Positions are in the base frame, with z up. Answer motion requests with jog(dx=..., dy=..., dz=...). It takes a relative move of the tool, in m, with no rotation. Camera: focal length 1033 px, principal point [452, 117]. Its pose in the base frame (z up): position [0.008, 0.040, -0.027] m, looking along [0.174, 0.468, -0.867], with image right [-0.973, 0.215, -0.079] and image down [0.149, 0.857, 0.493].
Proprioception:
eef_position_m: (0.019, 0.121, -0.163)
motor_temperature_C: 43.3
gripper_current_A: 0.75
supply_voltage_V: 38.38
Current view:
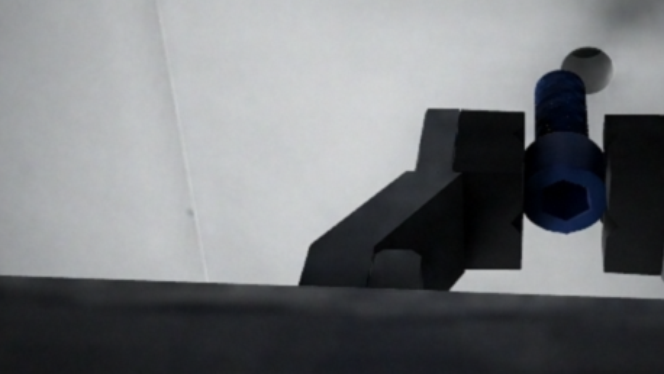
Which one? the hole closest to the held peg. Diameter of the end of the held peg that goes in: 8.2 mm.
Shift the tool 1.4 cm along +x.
jog(dx=0.014, dy=0.000, dz=0.000)
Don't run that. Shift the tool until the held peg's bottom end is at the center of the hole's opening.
jog(dx=-0.004, dy=0.003, dz=-0.011)
